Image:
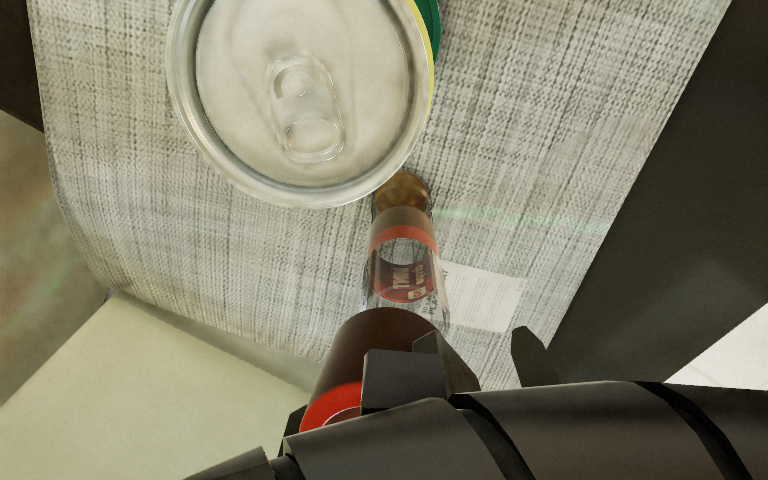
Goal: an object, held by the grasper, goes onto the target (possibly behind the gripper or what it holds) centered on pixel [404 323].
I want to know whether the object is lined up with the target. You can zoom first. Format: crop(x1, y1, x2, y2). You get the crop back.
crop(250, 240, 490, 480)
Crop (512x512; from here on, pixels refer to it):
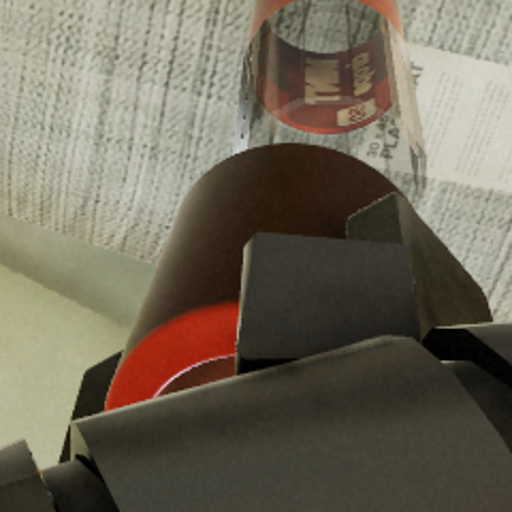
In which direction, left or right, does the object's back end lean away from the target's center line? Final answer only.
Left
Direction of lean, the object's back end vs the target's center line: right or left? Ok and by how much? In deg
Left, 5 degrees
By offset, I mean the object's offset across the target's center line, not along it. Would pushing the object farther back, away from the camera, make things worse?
No
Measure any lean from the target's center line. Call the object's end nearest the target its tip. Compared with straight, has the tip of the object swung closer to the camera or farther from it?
farther
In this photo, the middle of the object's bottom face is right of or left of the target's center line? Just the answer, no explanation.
Left
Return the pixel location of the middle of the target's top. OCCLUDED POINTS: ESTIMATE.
(329, 177)
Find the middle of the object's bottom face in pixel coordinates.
(299, 260)
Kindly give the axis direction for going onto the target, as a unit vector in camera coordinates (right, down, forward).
[0.03, -0.46, 0.89]
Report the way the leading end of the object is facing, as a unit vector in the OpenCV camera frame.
[0.12, -0.30, 0.95]
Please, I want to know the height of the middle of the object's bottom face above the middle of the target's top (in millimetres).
20.8 mm
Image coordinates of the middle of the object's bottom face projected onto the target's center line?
(331, 265)
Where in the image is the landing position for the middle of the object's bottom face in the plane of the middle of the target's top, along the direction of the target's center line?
(300, 173)
